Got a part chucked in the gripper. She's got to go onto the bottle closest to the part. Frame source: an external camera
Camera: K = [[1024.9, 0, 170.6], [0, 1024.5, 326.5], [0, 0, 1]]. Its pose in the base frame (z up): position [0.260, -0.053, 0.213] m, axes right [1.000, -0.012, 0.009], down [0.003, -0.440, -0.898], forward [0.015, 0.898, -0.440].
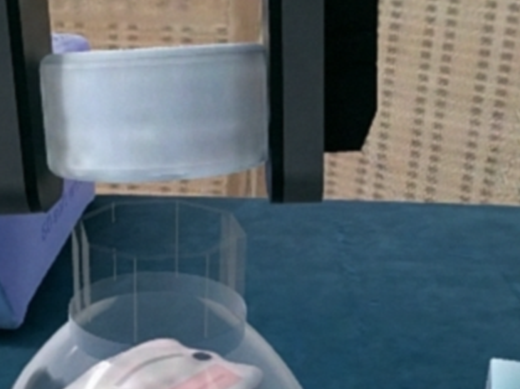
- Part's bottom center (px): (159, 168)
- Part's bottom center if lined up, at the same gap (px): (157, 168)

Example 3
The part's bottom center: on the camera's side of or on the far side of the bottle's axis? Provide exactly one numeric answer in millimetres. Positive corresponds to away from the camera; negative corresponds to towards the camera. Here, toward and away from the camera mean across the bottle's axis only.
0.3
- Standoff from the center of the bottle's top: 8.6 mm
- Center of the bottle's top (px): (157, 227)

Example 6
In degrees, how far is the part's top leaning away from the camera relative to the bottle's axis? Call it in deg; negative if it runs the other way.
11

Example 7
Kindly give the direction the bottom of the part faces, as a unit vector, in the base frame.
[0.06, -0.18, -0.98]

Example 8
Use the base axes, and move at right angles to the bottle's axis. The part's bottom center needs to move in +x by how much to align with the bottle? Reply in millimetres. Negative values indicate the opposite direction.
-0.3
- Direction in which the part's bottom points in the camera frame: [0.05, 0.96, 0.27]
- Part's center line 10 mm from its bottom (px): (155, 94)

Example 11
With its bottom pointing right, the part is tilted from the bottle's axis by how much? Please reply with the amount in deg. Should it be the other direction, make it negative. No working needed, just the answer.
3

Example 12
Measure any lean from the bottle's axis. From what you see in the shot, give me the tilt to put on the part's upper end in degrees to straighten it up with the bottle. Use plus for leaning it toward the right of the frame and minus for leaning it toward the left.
3°
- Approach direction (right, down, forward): [-0.01, 0.90, 0.44]

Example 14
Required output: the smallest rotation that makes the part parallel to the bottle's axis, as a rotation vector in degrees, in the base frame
[11, 3, 0]
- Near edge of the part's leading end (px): (158, 182)
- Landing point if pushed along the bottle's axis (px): (159, 226)
